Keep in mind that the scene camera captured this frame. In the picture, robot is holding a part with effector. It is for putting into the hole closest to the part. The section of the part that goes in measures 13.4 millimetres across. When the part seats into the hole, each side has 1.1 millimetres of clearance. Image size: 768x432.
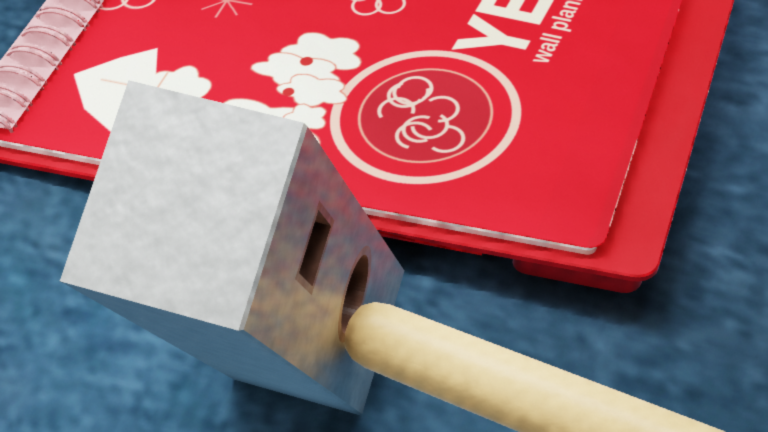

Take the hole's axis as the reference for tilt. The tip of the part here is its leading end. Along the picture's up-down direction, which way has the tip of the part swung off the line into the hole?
Upward
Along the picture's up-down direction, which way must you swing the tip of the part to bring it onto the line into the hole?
Downward
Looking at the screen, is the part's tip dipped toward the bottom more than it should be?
No
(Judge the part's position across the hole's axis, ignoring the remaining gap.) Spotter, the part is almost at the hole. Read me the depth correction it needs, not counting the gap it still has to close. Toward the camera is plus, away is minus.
+2.5 mm
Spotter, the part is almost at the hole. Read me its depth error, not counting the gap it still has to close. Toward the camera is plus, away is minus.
-2.5 mm
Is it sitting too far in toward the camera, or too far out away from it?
Too far out away from it
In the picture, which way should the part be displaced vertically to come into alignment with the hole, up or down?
Up
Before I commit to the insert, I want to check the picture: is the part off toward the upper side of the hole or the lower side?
It's off toward the lower side in the picture.
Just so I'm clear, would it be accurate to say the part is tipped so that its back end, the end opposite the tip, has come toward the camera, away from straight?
Yes
